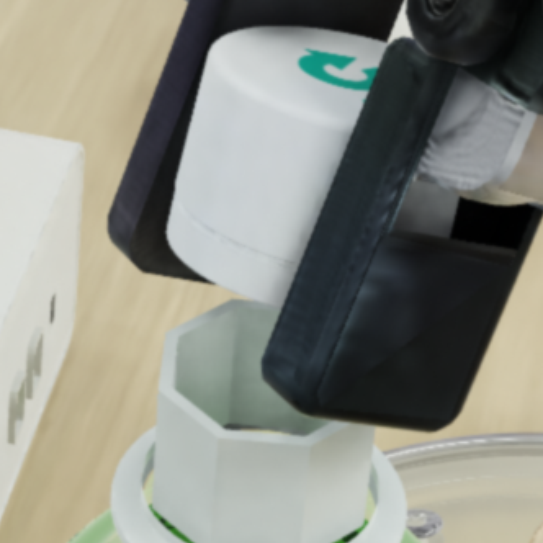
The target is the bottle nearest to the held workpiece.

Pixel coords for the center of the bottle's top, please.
(270, 369)
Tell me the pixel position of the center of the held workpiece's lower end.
(307, 261)
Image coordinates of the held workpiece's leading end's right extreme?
(447, 292)
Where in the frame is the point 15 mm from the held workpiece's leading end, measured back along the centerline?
(339, 127)
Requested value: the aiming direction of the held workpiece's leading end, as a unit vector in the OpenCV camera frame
[-0.21, 0.88, 0.42]
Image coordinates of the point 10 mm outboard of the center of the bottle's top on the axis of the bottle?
(276, 295)
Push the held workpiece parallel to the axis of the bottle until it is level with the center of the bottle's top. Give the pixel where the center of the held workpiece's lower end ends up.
(298, 357)
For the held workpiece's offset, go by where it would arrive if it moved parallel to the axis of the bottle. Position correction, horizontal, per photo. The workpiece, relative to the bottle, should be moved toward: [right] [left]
Left
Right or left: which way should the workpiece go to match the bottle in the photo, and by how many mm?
Left, 3 mm
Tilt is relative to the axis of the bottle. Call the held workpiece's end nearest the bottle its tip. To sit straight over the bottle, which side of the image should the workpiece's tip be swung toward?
Right
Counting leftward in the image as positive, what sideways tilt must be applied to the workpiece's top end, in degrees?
8°
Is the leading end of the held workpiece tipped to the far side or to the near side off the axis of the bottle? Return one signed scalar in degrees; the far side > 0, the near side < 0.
-16
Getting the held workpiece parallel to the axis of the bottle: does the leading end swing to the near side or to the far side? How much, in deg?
16° to the far side
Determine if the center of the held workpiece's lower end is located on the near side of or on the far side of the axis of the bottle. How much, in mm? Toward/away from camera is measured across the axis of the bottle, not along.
2 mm to the far side
